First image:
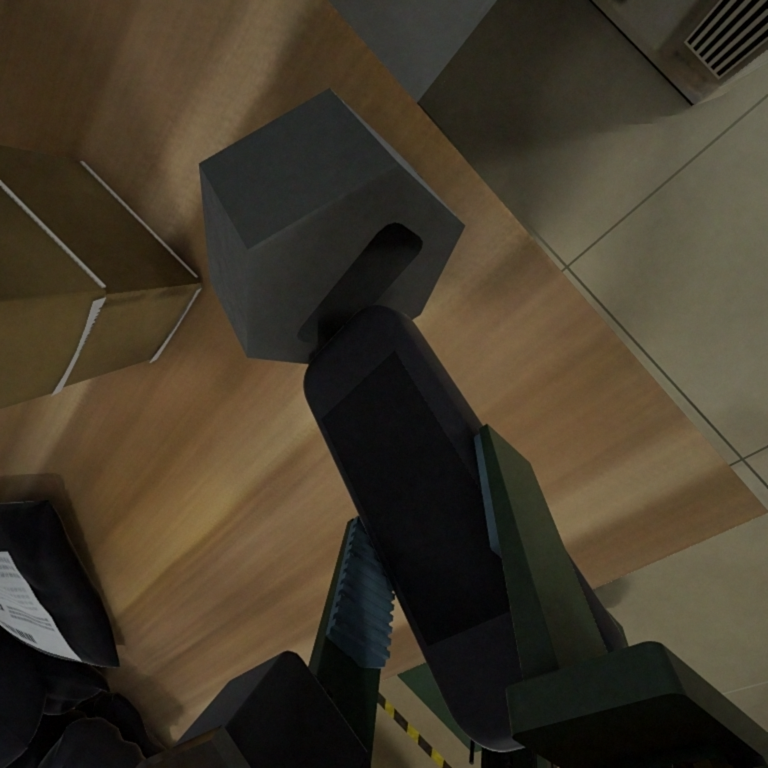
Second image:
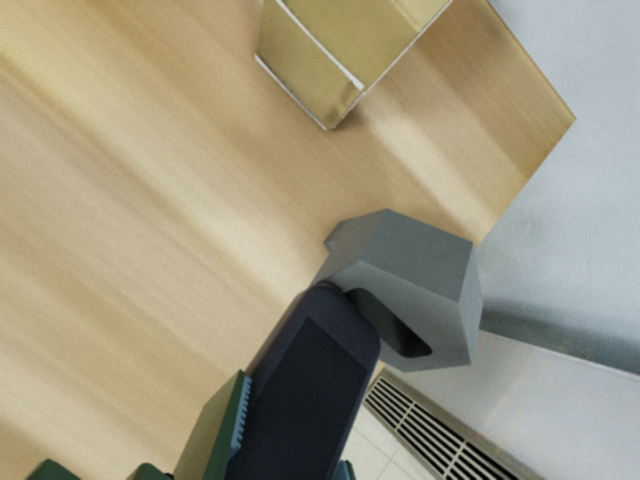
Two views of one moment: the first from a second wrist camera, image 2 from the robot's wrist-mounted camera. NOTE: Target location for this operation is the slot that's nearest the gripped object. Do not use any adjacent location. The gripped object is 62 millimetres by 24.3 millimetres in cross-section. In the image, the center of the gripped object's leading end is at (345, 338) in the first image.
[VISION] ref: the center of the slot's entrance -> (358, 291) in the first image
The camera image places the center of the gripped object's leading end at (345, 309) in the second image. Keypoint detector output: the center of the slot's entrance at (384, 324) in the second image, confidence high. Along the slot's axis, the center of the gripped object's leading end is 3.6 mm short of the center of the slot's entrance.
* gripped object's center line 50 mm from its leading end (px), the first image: (393, 426)
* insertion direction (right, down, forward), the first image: [-0.50, -0.78, 0.38]
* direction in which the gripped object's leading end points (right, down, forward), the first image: [-0.45, -0.79, 0.40]
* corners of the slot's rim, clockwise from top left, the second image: (334, 297), (362, 284), (437, 353), (404, 359)
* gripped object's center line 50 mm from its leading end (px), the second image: (310, 377)
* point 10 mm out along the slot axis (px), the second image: (379, 337)
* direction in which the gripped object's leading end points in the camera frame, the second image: [0.44, -0.61, 0.67]
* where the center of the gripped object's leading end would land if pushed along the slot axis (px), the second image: (348, 305)
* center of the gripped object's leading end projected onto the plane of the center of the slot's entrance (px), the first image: (341, 333)

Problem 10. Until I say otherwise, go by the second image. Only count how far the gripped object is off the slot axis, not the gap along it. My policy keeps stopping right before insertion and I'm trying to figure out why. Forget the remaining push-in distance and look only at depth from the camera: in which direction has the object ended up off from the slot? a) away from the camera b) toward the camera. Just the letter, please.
b

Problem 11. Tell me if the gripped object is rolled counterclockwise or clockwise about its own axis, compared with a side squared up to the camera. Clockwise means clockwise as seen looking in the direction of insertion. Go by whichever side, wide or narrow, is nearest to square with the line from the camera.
clockwise

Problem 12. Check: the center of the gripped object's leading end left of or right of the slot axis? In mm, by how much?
left, 26.1 mm

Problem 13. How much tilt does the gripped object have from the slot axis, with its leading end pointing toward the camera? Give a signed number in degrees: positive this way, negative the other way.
-3

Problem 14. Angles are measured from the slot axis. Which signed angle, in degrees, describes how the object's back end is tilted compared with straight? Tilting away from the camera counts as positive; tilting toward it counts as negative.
-3°

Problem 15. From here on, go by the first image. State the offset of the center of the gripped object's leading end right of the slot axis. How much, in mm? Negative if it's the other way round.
-16.7
